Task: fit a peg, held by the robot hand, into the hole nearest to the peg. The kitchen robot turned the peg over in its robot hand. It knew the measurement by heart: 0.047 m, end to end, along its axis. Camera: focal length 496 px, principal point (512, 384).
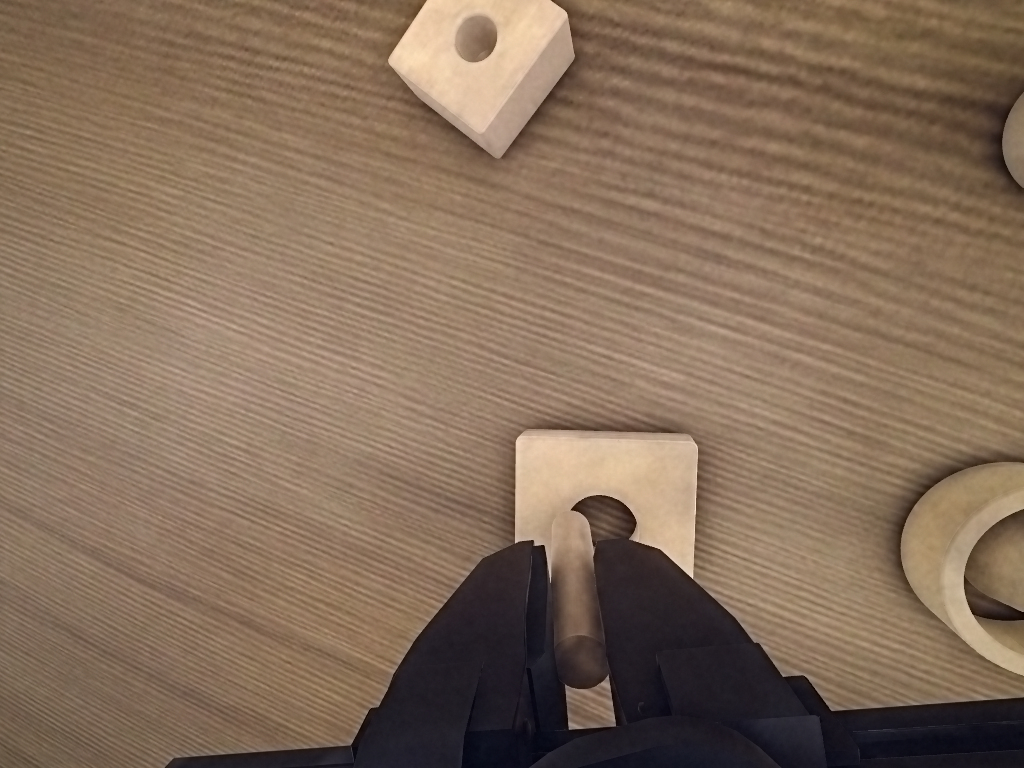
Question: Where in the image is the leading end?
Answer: (570, 527)
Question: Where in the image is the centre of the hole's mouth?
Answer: (601, 531)
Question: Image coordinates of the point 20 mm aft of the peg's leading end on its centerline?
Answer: (573, 570)
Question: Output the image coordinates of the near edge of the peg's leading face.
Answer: (573, 509)
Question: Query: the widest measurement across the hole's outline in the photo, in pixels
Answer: 75
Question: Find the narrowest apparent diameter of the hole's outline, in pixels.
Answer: 68
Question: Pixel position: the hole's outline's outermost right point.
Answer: (638, 539)
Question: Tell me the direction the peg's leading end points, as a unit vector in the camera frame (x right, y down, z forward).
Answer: [0.09, -0.14, 0.99]
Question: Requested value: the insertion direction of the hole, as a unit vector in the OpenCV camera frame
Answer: [0.22, -0.10, 0.97]
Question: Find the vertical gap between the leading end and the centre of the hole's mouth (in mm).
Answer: 4
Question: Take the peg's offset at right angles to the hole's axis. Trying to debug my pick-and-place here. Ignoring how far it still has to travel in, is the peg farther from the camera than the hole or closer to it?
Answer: Closer
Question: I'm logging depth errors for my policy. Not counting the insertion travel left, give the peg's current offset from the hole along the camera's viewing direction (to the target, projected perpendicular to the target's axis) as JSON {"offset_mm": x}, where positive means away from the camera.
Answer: {"offset_mm": -1}
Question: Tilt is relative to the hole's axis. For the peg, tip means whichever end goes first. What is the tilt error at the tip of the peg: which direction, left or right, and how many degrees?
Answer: Left, 8°
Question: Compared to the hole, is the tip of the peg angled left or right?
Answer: Left.
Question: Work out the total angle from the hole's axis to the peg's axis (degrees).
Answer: 8
